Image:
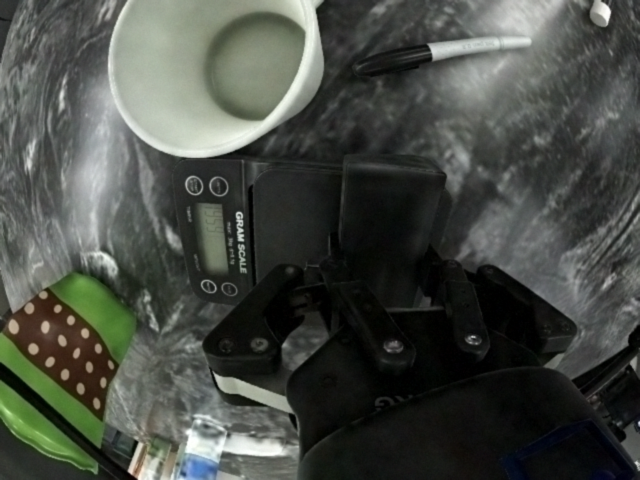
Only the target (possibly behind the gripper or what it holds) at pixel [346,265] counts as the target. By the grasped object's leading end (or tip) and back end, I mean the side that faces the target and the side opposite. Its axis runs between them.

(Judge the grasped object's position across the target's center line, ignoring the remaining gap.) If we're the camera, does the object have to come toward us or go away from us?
away from us
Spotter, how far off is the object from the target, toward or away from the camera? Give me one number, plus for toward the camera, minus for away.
+13.9 mm
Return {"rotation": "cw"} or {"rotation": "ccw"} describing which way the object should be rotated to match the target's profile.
{"rotation": "cw"}
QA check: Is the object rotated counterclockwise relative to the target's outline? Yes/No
Yes
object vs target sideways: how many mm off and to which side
19.8 mm, right
